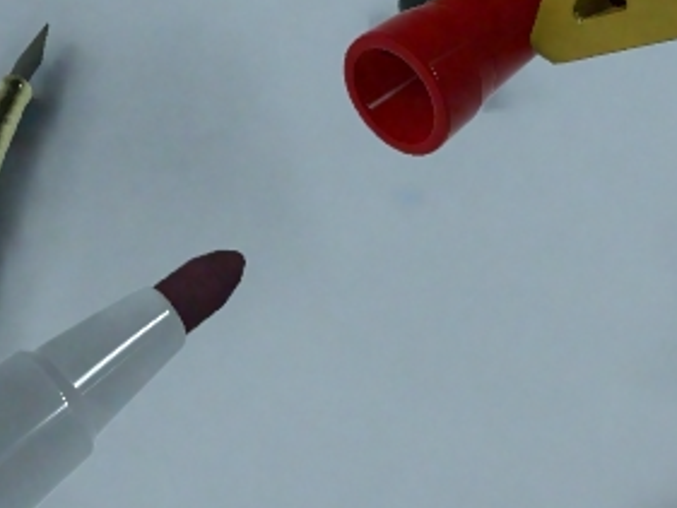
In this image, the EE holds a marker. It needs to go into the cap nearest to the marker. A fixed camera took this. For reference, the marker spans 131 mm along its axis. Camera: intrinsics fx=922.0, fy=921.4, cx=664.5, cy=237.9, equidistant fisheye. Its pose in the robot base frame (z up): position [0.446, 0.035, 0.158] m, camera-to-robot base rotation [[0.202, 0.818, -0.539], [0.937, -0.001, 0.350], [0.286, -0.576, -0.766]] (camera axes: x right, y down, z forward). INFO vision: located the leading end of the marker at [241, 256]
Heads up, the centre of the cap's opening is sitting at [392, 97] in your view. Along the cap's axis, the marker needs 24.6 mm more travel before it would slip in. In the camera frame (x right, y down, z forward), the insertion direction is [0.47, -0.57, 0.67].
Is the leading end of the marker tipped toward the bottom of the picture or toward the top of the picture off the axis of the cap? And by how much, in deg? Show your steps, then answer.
Leading end at [241, 256]
20 mm back along its center line: [52, 403]
If it were straight, that would be at [58, 417]
The difference has a component of 15.0 px toward the top of the picture
At about 13.88 px/mm, that's 15.0 / 13.88 = 1.1 mm
Its rear end leans asin(1.1 / 20) = 3° that way, so its leading end points toward the bottom of the picture
=> Down, 3 degrees

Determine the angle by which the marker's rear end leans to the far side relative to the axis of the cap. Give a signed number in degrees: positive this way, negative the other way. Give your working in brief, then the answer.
Leading end at [241, 256]
20 mm back along its center line: [52, 403]
If it were straight, that would be at [58, 417]
The difference has a component of 2.9 px to the near side
At about 1.77 px/mm, that's 2.9 / 1.77 = 1.6 mm
Its rear end leans asin(1.6 / 20) = 5° that way, so its leading end points to the far side
=> -5

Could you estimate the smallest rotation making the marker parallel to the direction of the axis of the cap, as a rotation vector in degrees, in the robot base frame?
[4, 4, 0]

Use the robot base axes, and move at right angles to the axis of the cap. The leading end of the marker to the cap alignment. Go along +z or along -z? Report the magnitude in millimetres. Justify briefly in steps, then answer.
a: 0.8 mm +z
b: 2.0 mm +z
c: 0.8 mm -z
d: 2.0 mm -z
Move toward the bottom of the picture ≈ -2.9 mm, along [0.60, 0.62, -0.51]
Move to the far side ≈ 4.0 mm, along [-0.31, -0.40, -0.86]
z: -2.9 × -0.51 + 4.0 × -0.86 = -2.0 mm
=> d

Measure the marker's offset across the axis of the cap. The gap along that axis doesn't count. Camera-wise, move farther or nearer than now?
Farther

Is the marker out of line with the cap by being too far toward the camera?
Yes

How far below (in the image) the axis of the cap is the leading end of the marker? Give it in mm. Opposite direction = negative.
+2.9

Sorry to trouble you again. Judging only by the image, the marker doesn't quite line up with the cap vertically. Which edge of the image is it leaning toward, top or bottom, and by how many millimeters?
Bottom, 2.9 mm

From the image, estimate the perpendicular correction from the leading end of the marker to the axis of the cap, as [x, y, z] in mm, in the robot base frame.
[-3.0, -3.4, -1.9]
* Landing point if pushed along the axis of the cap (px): [428, 107]
